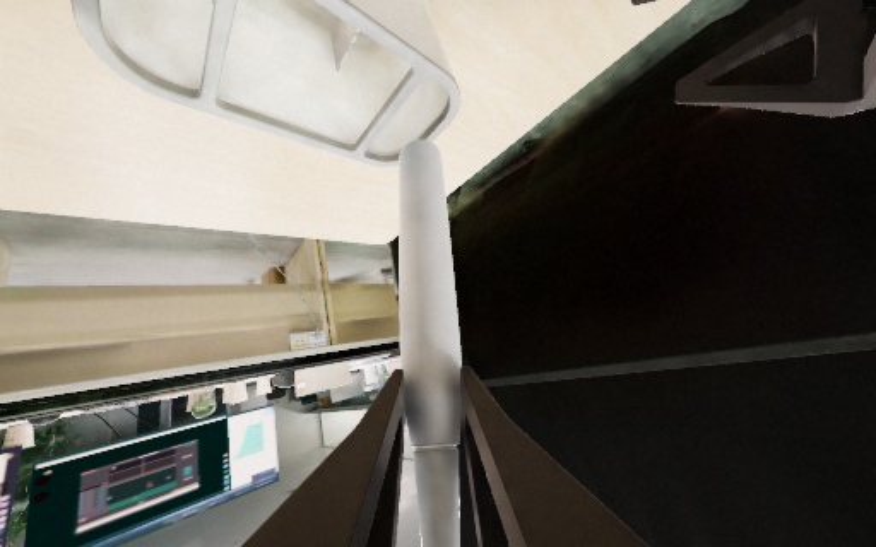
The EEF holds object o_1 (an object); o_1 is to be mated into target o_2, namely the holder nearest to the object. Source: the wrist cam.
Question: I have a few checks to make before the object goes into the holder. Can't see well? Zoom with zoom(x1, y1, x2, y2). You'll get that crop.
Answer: zoom(280, 0, 580, 300)
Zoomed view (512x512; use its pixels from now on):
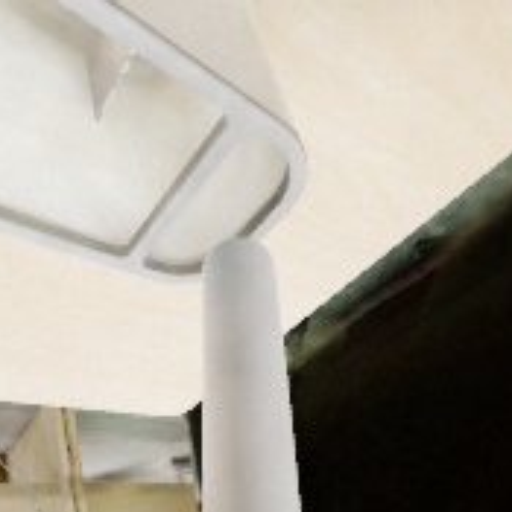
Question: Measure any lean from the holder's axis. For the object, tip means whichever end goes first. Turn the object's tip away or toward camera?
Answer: toward
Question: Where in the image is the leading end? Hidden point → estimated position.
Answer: [239, 266]
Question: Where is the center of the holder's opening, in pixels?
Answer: [220, 221]
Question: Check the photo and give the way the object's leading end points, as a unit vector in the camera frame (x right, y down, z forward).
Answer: [-0.06, -0.87, 0.49]
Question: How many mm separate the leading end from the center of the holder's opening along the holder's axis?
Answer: 20.5 mm
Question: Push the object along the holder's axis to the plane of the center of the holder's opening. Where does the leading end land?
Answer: [226, 218]
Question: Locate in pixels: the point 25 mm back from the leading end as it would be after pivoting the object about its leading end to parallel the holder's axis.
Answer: [255, 330]
